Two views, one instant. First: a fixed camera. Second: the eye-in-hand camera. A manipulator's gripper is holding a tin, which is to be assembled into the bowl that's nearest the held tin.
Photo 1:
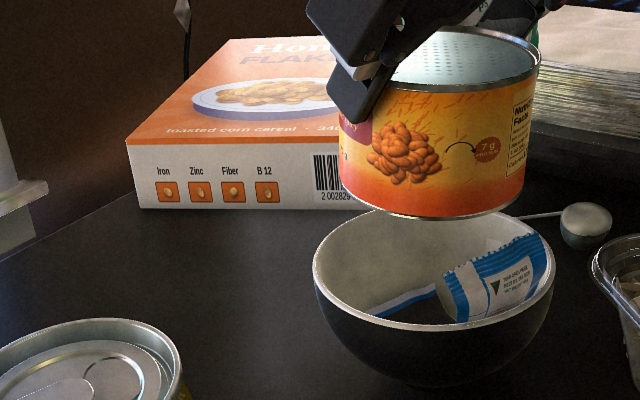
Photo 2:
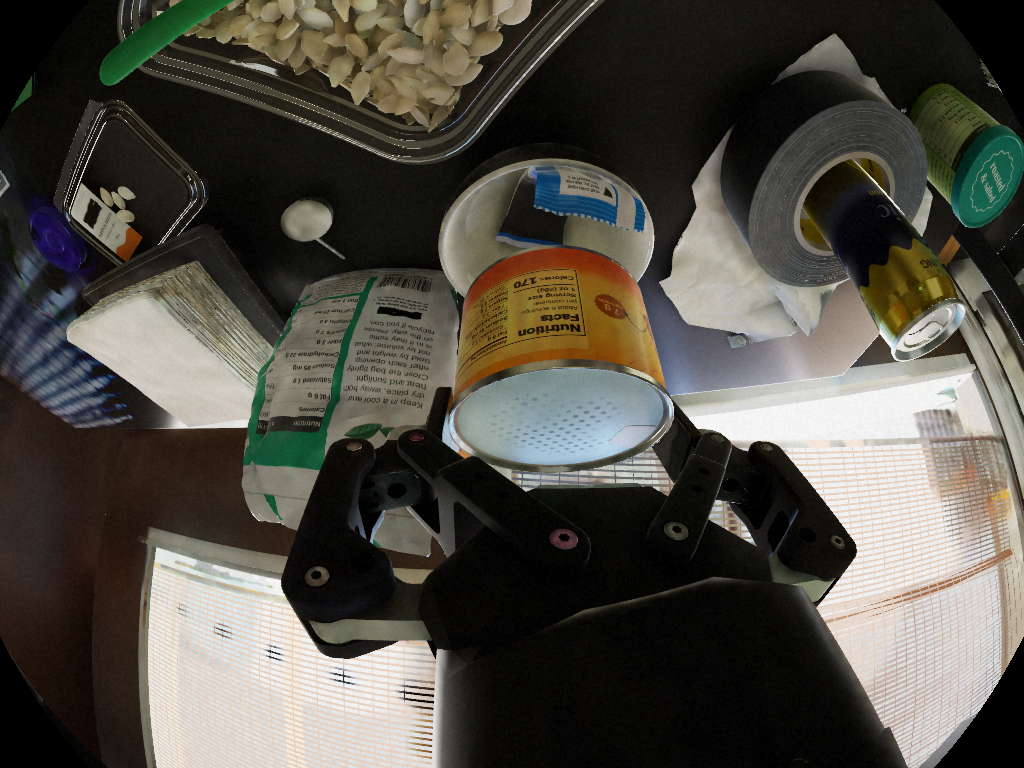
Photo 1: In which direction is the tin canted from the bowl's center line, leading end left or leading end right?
left
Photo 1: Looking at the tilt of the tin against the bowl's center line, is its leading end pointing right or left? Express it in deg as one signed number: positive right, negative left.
-4
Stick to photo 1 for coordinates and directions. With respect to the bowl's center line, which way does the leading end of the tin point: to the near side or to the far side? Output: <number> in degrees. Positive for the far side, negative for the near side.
1
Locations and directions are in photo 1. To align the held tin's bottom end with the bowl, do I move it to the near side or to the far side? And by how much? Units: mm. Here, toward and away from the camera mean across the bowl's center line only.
near side, 0.5 mm
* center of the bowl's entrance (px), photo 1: (431, 255)
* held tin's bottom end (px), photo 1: (429, 176)
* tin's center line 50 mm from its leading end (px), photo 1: (435, 72)
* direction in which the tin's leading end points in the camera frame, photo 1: [0.02, 0.88, 0.48]
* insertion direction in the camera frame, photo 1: [0.08, 0.89, 0.45]
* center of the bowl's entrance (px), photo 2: (548, 256)
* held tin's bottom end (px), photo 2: (553, 317)
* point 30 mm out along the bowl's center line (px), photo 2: (552, 297)
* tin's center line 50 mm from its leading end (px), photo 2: (560, 411)
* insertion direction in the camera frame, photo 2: [-0.02, -0.87, 0.50]
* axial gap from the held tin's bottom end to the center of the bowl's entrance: 42.6 mm
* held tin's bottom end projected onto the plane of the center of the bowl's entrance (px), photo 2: (546, 256)
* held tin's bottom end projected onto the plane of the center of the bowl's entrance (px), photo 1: (431, 255)
